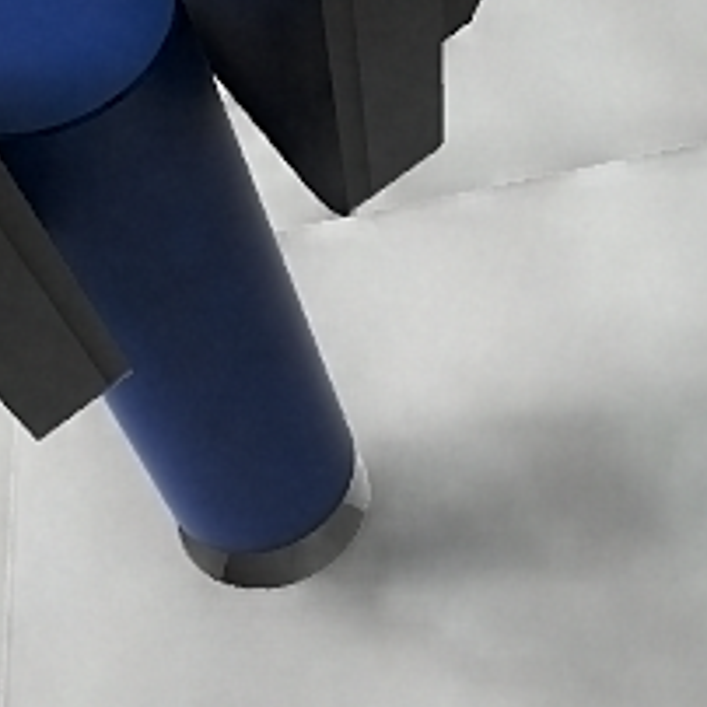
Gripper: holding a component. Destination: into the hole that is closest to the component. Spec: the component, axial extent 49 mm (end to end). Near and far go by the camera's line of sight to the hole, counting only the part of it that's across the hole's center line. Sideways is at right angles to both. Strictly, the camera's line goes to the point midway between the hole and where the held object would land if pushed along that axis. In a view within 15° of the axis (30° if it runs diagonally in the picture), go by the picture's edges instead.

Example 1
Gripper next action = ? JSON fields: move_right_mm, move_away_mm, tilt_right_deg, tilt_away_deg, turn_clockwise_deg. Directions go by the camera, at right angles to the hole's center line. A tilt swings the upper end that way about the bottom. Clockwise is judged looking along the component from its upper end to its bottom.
{"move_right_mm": -0.3, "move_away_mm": 3.2, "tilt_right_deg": 0, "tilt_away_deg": 1, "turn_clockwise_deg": 0}
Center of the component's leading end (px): [260, 471]
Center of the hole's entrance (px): [271, 502]
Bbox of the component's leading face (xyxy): [167, 389, 356, 557]
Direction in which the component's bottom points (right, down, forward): [0.26, 0.49, 0.83]
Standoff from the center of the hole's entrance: 9.5 mm
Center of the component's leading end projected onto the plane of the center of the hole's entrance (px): [288, 528]
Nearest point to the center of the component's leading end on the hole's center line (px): [242, 444]
